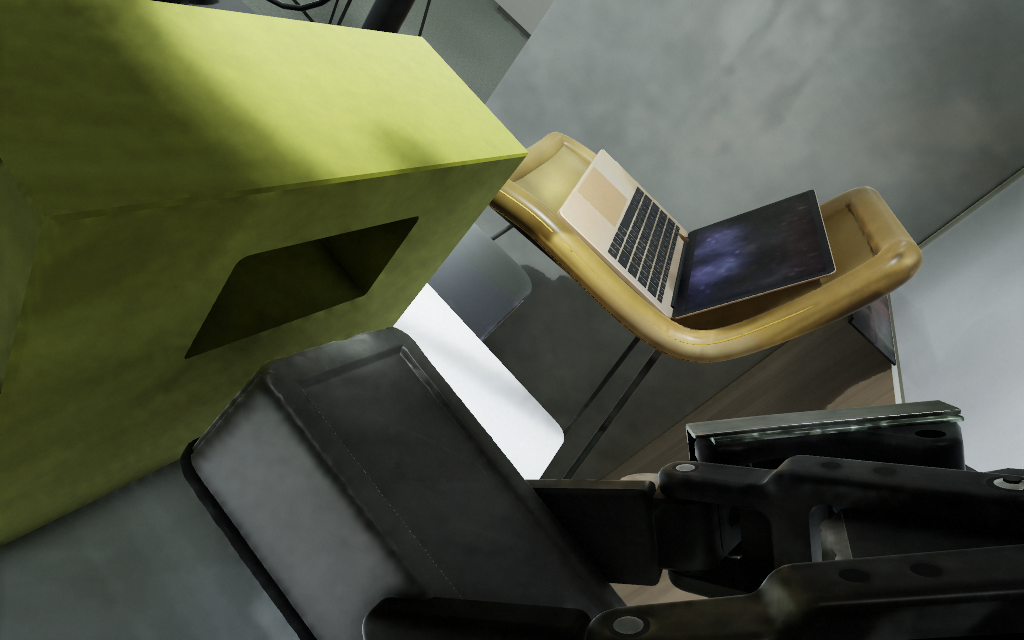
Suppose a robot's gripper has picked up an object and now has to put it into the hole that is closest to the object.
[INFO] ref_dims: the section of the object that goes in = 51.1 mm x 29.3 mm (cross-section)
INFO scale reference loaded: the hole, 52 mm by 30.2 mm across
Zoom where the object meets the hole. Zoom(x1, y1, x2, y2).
zoom(10, 70, 580, 640)
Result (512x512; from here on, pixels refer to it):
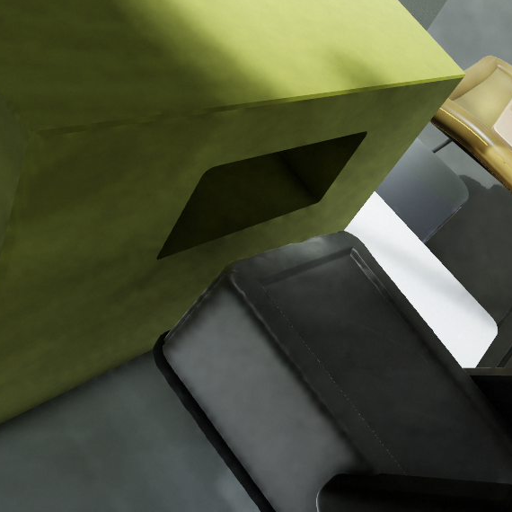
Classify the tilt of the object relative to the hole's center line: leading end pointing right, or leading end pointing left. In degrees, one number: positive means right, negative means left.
1
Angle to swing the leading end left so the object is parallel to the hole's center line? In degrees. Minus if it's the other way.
1
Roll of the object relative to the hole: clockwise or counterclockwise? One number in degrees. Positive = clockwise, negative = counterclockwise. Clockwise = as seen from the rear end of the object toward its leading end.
12
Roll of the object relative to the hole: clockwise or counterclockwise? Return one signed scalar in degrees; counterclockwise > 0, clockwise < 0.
-12
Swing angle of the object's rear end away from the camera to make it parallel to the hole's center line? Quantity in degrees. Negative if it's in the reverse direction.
-1
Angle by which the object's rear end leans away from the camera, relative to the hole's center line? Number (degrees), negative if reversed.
1
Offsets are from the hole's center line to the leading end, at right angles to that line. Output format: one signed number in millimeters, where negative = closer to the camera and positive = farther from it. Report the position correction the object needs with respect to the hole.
-8
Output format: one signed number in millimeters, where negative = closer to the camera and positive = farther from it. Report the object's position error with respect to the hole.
8
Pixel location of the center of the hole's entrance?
(272, 189)
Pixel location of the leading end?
(256, 276)
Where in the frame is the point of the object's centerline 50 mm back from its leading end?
(385, 442)
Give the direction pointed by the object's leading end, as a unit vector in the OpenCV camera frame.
[-0.64, -0.76, 0.13]
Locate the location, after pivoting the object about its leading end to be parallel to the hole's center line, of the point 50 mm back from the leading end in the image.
(387, 441)
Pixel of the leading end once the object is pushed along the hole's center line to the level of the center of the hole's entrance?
(225, 237)
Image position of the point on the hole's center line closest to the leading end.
(304, 228)
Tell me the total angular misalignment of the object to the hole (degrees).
1°
